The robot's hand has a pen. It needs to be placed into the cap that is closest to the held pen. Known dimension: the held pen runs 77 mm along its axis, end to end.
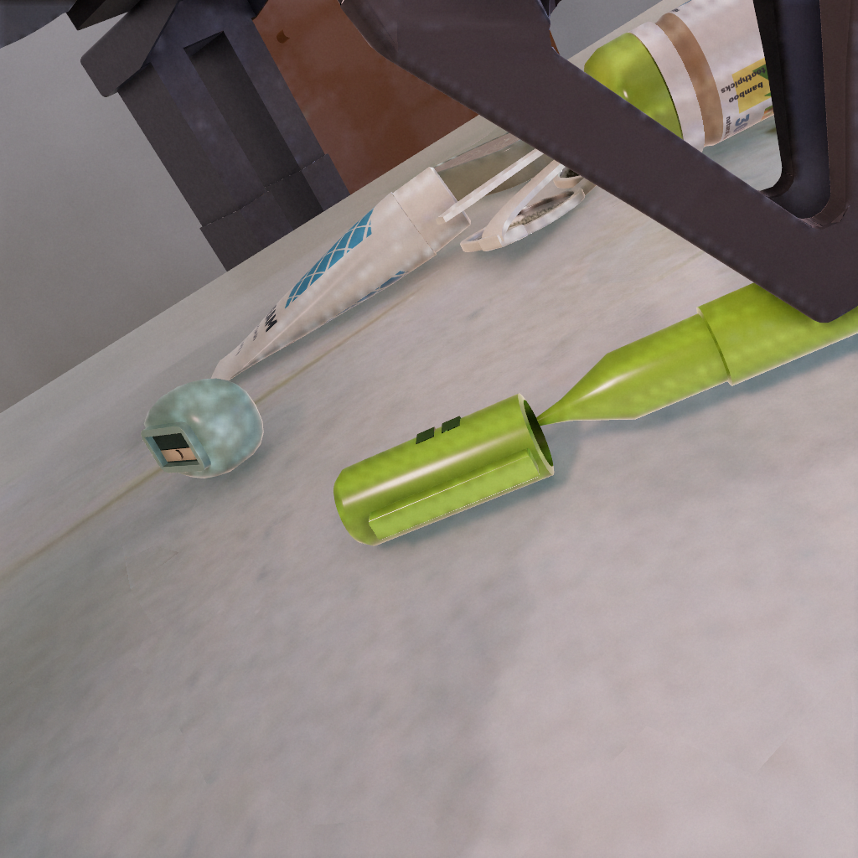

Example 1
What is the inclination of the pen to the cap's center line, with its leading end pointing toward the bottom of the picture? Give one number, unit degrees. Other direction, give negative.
0.4

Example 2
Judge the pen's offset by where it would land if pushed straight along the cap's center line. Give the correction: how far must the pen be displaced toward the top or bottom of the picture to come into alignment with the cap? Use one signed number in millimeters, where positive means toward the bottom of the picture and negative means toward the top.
+2 mm

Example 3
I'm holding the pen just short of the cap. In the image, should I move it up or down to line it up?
down
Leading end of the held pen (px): (538, 421)
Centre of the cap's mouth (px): (538, 433)
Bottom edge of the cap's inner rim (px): (552, 466)
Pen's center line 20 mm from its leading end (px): (649, 374)
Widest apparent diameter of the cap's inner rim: 72 px
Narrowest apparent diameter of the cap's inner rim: 9 px
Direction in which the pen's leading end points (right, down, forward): [-0.89, 0.39, 0.25]
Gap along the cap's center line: 1 mm
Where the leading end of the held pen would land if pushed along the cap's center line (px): (533, 423)
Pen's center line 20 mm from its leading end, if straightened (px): (649, 374)
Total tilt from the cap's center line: 0.5°
